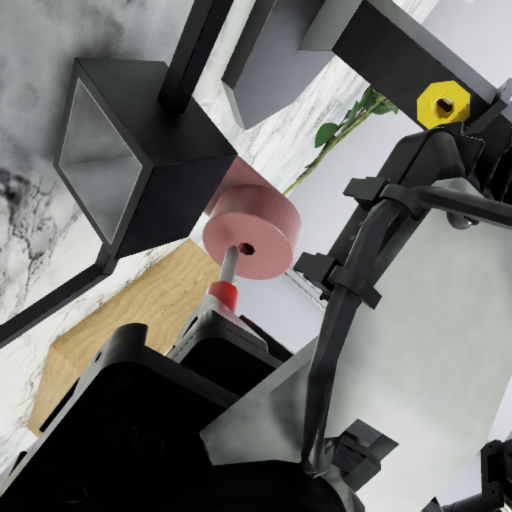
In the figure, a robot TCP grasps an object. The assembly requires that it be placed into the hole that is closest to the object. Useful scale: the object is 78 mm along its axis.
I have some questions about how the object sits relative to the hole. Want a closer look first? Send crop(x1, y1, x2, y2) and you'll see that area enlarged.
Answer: crop(190, 200, 290, 300)
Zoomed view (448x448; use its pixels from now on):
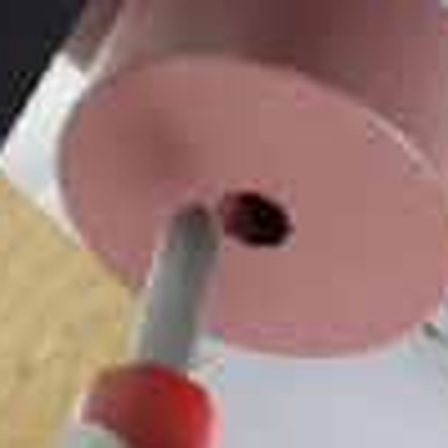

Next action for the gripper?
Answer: Swing the object's tail end 6.7° left and 11.0° to the far side, pivoting on its leading end. Shift the object 6.8 mm right and 2.5 mm to the far side. Then slide it straight in.

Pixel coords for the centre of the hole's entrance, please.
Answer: (252, 220)

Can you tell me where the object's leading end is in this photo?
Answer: (197, 212)

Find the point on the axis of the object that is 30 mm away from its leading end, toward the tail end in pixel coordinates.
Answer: (158, 375)

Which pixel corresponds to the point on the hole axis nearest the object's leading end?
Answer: (242, 245)

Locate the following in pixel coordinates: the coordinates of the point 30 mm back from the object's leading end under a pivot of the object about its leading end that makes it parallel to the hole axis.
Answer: (116, 395)

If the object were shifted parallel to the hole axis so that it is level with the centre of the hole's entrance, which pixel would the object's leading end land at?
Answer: (208, 186)
